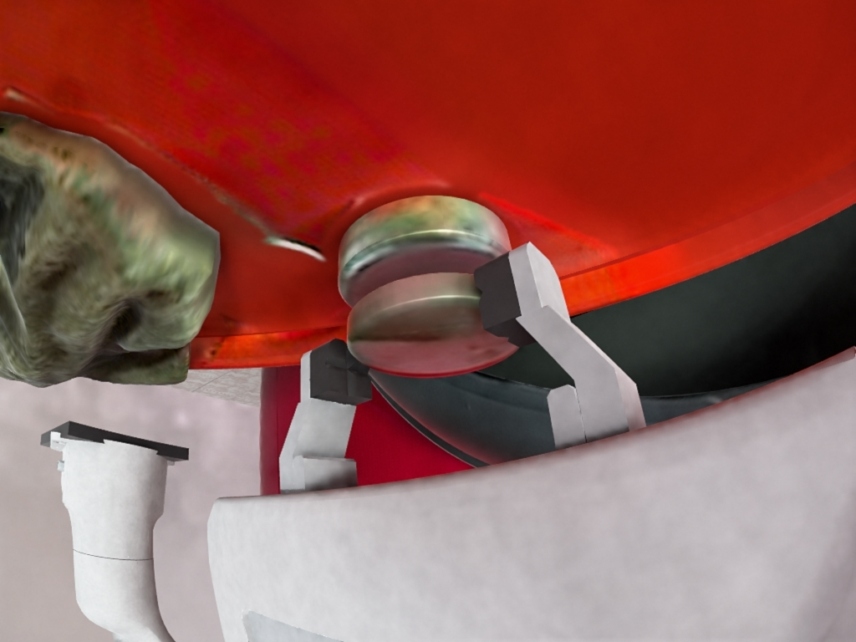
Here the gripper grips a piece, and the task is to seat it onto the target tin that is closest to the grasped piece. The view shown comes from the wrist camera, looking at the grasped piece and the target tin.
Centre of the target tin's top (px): [428, 287]
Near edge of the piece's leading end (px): [431, 271]
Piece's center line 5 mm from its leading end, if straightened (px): [438, 336]
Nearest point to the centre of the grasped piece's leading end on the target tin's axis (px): [432, 322]
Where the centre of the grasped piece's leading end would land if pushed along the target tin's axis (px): [432, 287]
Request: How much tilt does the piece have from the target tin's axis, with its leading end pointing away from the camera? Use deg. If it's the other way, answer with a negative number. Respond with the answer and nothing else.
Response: 2
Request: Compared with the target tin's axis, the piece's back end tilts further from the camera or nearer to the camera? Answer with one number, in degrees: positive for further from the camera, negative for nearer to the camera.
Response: -2
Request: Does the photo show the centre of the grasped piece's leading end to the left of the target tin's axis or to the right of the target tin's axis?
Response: Right
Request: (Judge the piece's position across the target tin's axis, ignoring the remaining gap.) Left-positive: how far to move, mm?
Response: 1 mm
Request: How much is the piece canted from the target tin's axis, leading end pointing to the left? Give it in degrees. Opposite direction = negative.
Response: -1
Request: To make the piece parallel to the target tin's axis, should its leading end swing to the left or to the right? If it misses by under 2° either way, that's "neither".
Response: neither
